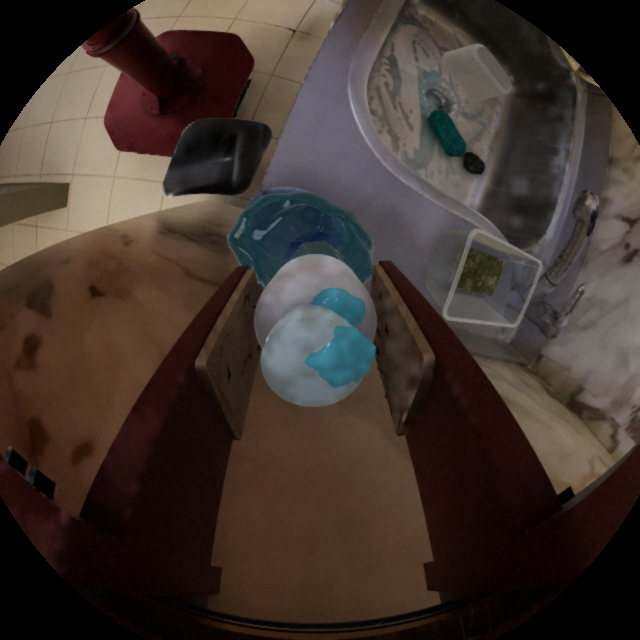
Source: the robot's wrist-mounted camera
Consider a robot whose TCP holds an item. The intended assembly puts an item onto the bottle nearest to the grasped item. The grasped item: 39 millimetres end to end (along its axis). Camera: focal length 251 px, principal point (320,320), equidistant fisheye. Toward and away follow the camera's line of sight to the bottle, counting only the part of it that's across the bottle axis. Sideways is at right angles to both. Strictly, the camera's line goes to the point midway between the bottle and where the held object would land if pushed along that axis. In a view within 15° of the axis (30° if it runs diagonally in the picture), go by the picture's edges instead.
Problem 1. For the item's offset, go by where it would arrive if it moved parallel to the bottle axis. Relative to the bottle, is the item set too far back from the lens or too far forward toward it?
Too far forward toward the lens, 3.0 mm.

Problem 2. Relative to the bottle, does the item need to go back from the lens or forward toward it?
Back from the lens, 3.0 mm.

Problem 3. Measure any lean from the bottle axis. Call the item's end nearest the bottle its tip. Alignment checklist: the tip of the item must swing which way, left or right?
left

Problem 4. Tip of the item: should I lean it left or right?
Left.

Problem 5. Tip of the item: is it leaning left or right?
Right.

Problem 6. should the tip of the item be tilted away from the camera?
no

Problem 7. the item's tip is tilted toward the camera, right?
no

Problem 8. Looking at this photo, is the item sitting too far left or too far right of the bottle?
It's sitting too far left.

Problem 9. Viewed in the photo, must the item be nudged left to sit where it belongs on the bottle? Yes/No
No
